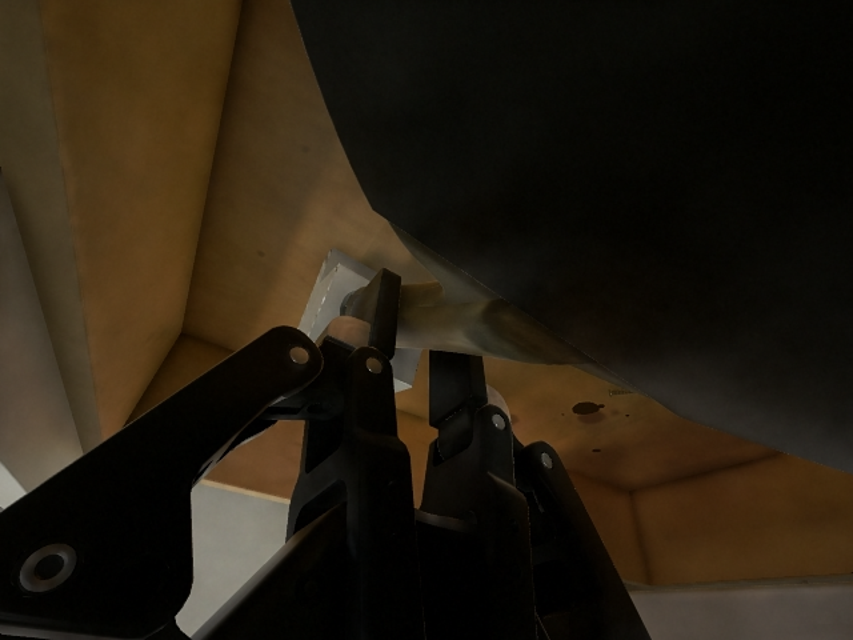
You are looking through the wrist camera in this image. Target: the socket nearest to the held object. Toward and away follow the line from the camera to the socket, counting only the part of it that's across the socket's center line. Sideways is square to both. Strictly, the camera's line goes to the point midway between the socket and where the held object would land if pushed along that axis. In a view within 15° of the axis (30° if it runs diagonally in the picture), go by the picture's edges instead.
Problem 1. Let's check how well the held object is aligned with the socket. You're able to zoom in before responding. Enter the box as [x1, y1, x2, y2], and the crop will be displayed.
[280, 40, 660, 420]
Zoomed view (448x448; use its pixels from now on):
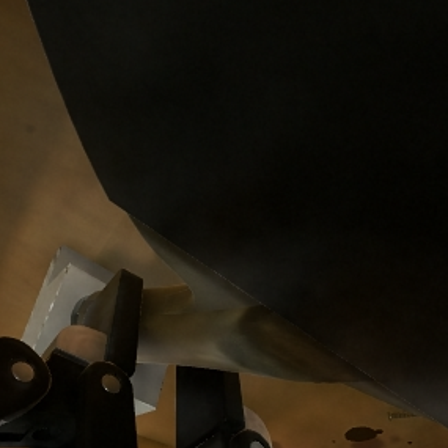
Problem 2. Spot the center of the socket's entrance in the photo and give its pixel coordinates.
(112, 330)
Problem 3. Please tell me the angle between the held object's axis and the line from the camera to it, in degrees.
22 deg
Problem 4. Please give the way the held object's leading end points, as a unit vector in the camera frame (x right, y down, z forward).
[-0.49, -0.01, 0.87]
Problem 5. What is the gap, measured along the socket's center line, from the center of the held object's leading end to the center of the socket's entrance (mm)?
4.5 mm
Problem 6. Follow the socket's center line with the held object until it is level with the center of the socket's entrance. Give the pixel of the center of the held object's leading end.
(112, 330)
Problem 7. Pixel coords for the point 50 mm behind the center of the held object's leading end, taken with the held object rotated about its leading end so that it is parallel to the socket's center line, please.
(200, 274)
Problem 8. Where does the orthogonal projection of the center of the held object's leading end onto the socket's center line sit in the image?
(118, 326)
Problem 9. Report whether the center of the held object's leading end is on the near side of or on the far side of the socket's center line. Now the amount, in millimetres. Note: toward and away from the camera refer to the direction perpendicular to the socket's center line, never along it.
0.0 mm
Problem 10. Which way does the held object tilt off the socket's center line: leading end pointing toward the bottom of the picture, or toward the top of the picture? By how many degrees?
up, 12 deg
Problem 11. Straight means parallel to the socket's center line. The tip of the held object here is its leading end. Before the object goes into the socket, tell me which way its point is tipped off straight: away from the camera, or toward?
Away
